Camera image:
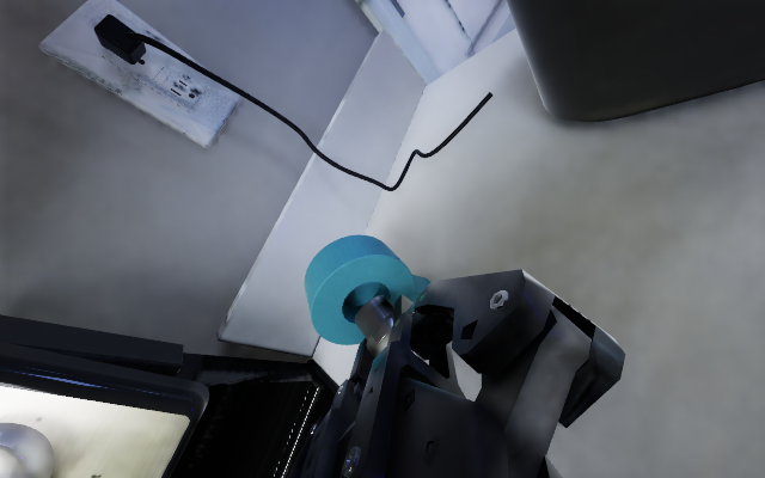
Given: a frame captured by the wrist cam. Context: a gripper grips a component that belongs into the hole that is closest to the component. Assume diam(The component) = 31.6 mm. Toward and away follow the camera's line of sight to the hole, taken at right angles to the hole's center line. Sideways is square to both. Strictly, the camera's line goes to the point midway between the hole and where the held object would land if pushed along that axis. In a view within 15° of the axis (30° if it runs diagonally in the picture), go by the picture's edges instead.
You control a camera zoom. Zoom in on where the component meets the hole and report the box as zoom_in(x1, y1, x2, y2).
zoom_in(310, 230, 430, 350)
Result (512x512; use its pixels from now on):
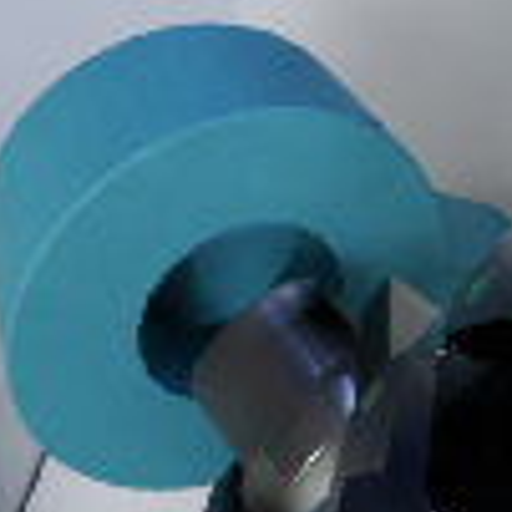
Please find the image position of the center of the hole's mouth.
(244, 314)
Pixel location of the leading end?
(255, 336)
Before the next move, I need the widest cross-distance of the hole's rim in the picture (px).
220
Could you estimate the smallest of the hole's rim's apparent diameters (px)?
156
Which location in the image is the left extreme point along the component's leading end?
(188, 393)
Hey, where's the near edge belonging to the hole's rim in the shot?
(204, 240)
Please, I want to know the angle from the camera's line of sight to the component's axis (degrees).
69
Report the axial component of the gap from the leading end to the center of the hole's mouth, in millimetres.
5.2
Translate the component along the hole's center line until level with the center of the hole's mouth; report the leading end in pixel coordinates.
(244, 315)
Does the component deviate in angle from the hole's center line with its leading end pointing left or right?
left
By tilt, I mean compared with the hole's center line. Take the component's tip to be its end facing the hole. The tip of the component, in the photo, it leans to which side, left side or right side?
left
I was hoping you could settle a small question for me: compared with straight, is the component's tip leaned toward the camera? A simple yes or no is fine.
Yes
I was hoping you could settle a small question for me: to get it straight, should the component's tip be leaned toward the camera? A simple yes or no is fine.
No
